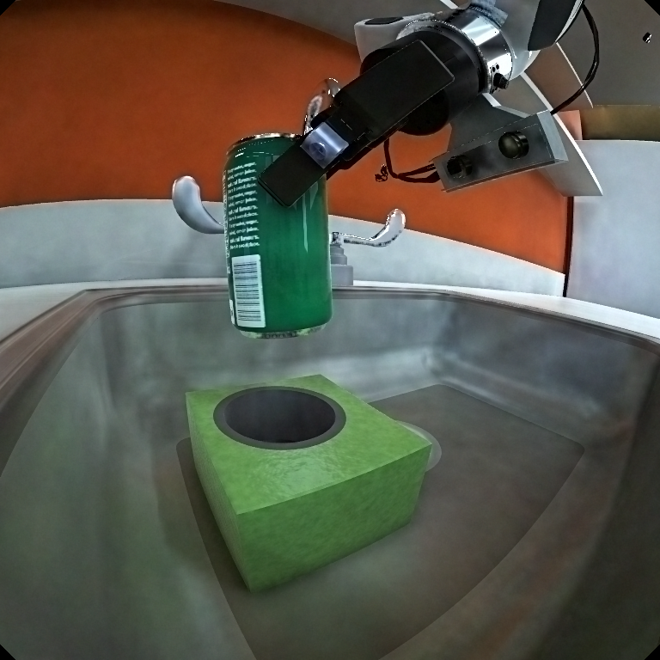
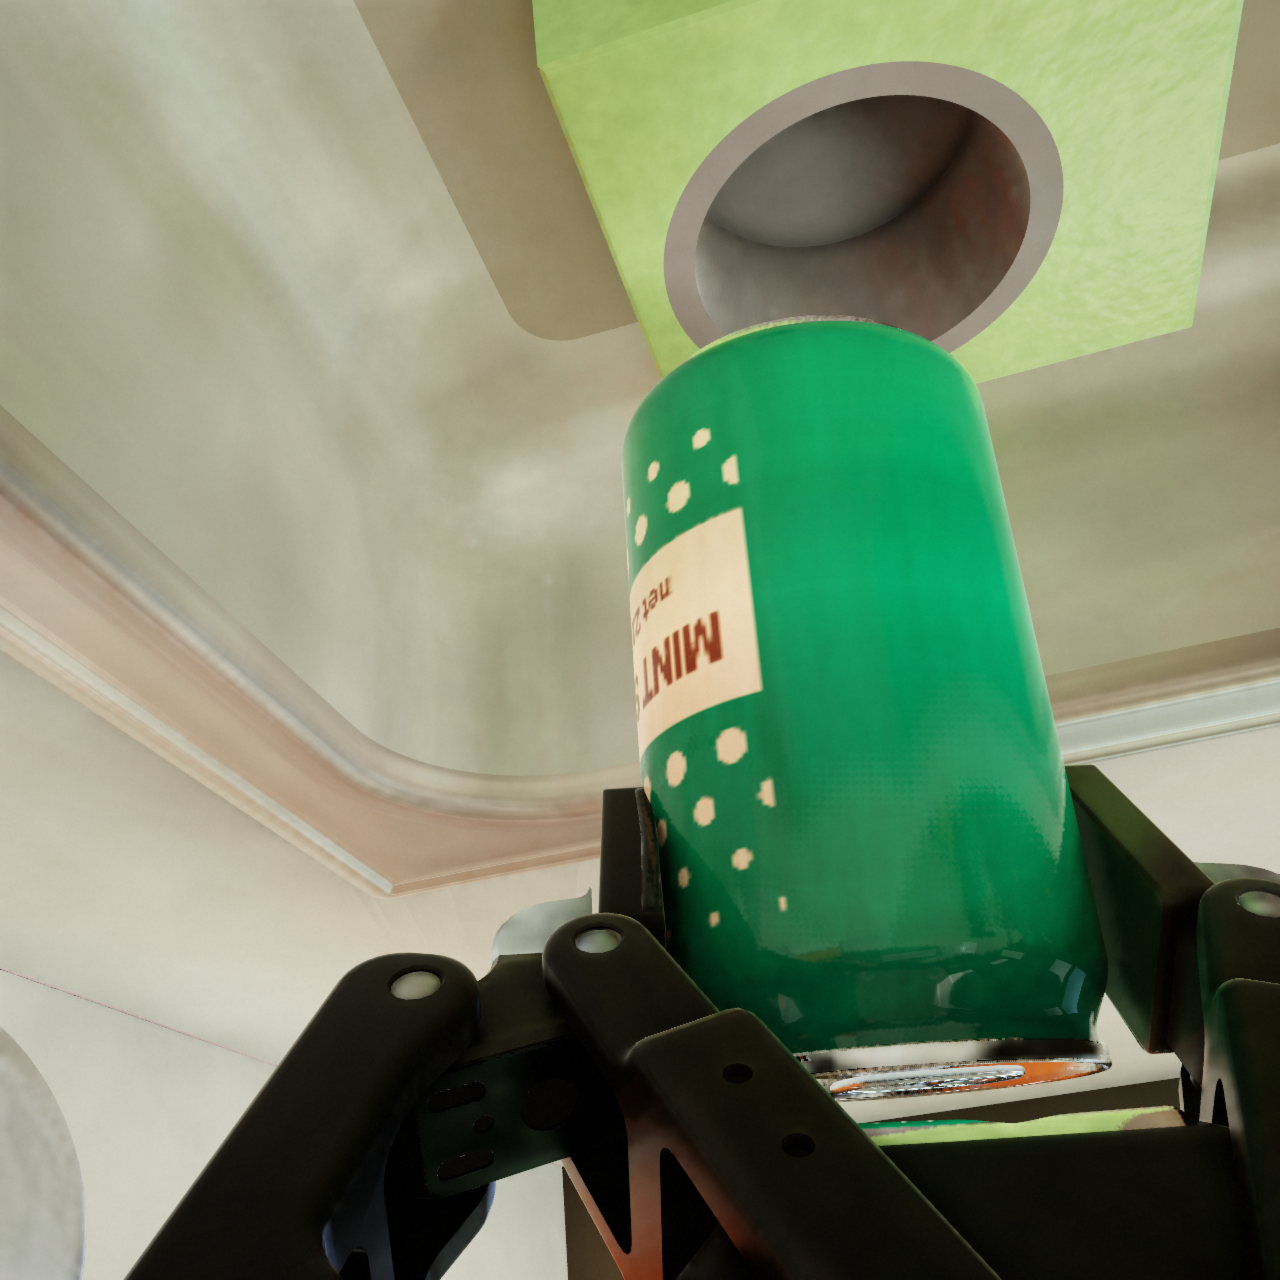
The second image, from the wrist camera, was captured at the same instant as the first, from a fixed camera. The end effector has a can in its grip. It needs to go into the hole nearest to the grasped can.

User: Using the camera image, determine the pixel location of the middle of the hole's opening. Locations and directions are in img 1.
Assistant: [279, 412]
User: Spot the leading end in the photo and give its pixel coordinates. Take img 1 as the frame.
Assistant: [283, 328]
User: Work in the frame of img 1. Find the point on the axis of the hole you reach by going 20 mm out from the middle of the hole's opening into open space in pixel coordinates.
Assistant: [280, 378]
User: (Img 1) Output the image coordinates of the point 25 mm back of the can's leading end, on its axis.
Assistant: [279, 285]
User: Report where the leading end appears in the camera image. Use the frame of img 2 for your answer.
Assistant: [794, 412]
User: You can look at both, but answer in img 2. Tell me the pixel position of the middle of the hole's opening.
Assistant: [860, 248]
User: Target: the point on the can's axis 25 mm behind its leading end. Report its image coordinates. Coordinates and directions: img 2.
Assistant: [813, 545]
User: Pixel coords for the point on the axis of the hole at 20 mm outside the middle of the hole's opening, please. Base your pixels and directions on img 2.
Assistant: [882, 324]
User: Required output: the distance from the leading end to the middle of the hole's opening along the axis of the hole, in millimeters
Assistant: 43 mm
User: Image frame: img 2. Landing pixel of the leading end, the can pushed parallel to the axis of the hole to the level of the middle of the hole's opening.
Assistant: [756, 238]
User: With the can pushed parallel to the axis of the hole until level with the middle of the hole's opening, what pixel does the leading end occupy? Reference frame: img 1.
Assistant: [281, 396]
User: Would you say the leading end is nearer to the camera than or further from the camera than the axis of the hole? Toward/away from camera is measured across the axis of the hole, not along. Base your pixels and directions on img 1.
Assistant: Further
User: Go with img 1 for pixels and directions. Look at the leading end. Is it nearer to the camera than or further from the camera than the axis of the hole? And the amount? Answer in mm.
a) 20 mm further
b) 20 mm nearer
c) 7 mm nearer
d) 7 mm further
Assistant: a
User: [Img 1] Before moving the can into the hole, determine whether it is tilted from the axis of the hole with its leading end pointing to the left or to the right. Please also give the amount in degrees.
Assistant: Right, 7 deg
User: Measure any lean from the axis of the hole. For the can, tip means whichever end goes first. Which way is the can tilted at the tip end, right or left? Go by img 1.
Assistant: Right
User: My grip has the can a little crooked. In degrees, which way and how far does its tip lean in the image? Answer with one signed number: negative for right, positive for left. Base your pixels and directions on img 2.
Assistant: -4°
